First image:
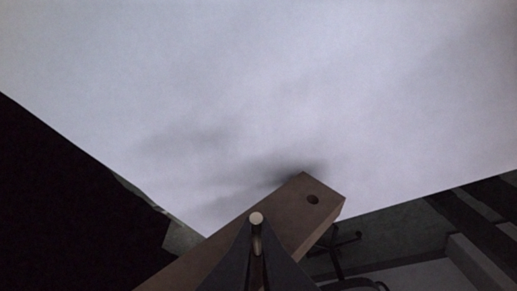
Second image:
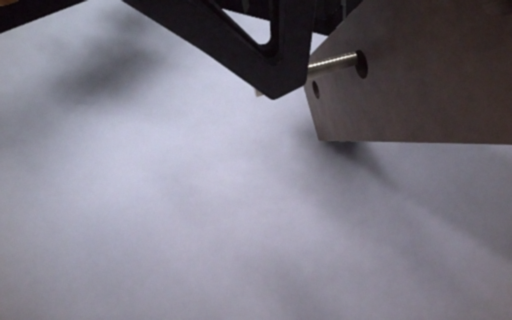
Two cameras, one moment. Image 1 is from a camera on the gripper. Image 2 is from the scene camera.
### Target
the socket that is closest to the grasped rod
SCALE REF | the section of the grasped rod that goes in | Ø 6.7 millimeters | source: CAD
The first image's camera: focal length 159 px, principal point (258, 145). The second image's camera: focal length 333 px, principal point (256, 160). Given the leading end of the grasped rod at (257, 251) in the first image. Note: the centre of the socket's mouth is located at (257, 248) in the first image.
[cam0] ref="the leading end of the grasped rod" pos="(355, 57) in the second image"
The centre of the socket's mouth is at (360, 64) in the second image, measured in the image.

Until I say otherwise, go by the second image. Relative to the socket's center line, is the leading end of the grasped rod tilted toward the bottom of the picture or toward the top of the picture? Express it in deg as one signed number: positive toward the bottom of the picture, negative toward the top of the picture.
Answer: 0
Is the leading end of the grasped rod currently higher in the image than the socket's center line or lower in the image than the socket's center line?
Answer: Higher
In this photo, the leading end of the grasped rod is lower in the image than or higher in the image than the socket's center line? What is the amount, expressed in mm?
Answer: 3.0 mm higher
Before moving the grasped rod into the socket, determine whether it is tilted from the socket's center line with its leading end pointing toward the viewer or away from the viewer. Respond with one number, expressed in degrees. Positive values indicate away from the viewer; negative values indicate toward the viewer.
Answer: -1
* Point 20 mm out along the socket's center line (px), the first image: (256, 233)
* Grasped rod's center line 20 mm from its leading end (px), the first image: (257, 236)
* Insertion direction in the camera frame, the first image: [0.04, 0.84, 0.54]
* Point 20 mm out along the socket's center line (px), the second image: (311, 78)
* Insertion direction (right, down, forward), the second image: [0.95, -0.29, 0.06]
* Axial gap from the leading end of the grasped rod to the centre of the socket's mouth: 2.3 mm
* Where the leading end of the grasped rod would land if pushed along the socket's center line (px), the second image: (360, 56)
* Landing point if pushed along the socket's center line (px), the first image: (257, 253)
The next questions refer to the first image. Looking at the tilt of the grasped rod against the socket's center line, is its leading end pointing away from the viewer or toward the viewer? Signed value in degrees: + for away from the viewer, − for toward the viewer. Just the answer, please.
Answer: 0
